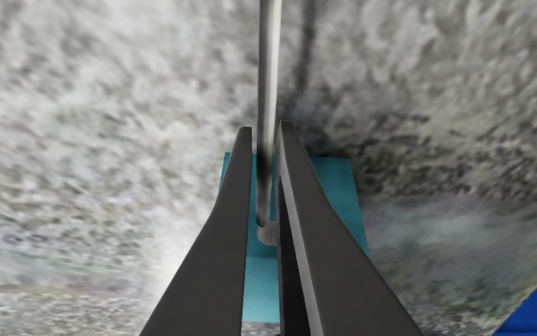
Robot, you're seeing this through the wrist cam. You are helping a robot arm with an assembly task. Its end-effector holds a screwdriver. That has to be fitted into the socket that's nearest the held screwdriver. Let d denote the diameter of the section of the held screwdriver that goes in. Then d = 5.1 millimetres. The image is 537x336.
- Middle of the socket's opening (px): [272, 232]
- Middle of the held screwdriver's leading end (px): [262, 226]
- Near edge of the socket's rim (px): [271, 244]
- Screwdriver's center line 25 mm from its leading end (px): [263, 184]
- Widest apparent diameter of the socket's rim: 28 px
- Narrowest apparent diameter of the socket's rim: 22 px
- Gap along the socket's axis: 5 mm
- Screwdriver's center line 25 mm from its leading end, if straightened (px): [264, 177]
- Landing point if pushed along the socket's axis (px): [261, 235]
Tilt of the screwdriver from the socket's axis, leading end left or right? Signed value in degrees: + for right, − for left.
0
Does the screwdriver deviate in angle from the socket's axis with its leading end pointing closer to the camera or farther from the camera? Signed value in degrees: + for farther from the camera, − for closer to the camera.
7
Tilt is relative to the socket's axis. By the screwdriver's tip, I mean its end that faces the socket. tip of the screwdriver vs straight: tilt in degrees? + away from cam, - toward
+7°
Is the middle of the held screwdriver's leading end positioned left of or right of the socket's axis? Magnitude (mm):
4 mm left
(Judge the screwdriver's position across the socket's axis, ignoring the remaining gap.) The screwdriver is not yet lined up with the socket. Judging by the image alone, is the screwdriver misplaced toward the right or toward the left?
Toward the left
